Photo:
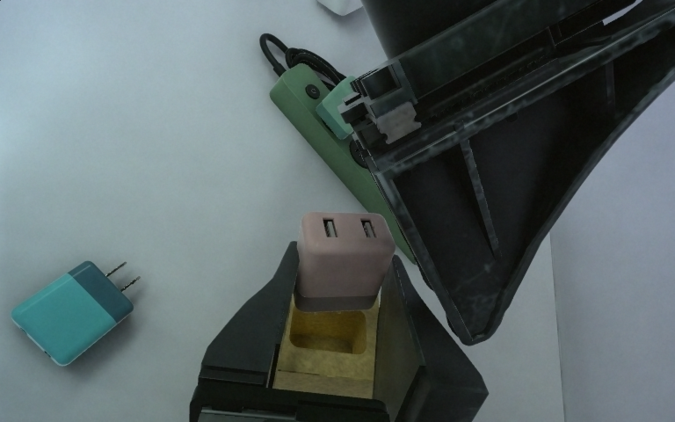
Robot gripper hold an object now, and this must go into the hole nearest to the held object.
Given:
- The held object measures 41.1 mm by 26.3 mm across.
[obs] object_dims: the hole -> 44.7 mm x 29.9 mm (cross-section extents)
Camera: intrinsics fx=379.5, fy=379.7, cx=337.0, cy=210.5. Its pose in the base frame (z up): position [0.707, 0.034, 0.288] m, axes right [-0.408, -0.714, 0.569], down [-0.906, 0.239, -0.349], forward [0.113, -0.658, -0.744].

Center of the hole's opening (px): [329, 327]
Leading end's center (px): [326, 311]
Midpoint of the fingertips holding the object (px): [335, 275]
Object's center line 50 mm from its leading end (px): [344, 245]
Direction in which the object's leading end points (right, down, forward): [-0.19, 0.77, 0.61]
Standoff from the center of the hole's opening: 19.8 mm
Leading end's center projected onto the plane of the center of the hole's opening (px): [320, 330]
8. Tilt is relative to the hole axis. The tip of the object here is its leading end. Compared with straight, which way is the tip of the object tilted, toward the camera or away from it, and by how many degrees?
Toward the camera, 3°
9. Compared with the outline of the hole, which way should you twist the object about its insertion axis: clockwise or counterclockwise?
Twist it clockwise.
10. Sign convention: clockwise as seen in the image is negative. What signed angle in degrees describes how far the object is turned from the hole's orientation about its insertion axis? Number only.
11
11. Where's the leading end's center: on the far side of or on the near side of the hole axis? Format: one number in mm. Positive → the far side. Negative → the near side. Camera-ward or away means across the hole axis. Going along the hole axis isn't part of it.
-4.0
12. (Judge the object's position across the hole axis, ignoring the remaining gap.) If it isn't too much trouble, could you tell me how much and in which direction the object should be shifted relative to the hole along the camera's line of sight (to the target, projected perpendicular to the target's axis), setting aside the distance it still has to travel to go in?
4.0 mm away from the camera
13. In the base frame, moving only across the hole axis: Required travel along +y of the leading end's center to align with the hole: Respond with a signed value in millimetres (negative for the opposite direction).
-5.6
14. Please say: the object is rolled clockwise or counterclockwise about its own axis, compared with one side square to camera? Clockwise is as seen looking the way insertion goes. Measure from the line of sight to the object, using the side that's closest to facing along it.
Counterclockwise
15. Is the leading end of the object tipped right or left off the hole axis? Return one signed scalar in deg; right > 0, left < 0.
1
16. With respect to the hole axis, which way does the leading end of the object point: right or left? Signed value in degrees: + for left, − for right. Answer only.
-1
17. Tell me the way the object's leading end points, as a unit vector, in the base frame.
[-0.55, -0.08, -0.83]
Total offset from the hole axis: 5.7 mm
